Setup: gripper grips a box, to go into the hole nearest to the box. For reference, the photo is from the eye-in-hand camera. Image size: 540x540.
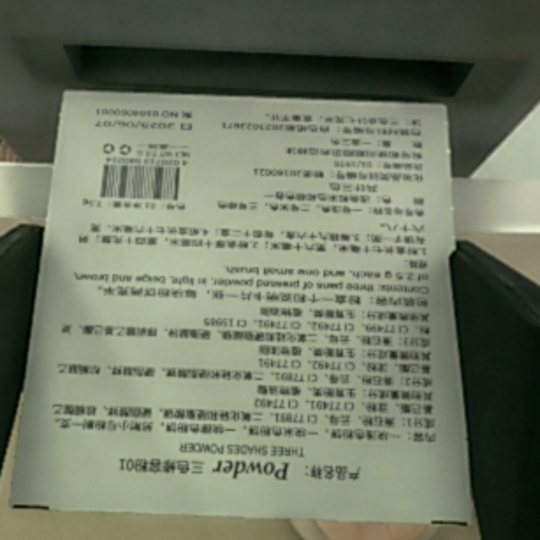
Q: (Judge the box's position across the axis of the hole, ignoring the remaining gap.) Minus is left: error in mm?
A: -2.3 mm
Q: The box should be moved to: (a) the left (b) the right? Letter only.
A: b
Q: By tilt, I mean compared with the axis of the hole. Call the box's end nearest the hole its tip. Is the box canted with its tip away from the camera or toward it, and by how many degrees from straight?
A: Tip away from the camera, 2°
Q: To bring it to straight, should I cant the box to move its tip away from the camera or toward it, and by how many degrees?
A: Tip toward the camera, 2°
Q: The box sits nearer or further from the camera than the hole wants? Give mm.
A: Further, 10.8 mm.
